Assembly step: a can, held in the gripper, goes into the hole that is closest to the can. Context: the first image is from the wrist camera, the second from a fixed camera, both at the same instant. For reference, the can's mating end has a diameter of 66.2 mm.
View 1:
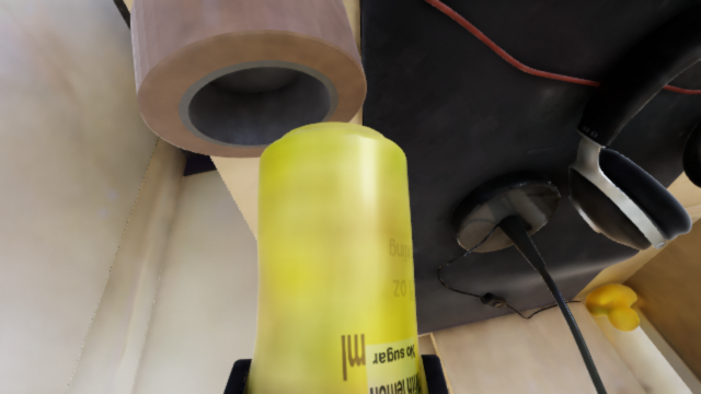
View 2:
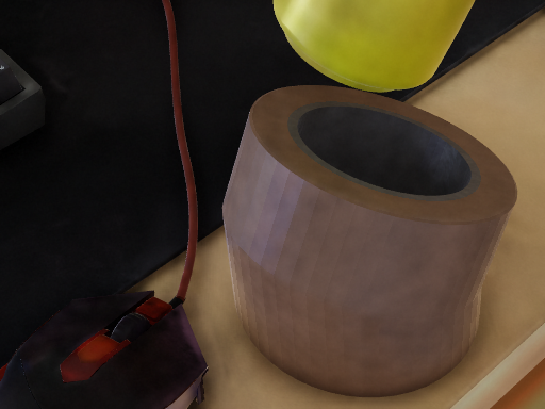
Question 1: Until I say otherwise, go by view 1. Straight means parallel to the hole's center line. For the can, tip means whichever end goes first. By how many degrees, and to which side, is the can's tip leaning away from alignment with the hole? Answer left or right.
12.8 degrees, right

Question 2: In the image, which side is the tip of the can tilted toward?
Right

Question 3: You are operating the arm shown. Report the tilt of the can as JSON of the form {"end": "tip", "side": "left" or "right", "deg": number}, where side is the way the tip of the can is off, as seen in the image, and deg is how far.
{"end": "tip", "side": "right", "deg": 12.8}

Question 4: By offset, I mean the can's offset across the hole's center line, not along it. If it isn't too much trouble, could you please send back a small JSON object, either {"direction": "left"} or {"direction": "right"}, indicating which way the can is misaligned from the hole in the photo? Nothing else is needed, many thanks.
{"direction": "right"}

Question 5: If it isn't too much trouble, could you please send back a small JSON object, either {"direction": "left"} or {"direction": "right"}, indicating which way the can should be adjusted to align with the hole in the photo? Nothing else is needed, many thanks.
{"direction": "left"}

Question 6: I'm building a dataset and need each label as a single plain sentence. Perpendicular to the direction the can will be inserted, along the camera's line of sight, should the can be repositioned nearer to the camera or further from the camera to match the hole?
It should be repositioned further from the camera.

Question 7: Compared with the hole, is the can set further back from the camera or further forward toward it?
Further forward

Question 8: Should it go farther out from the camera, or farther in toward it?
Farther out from the camera, 4.6 mm.
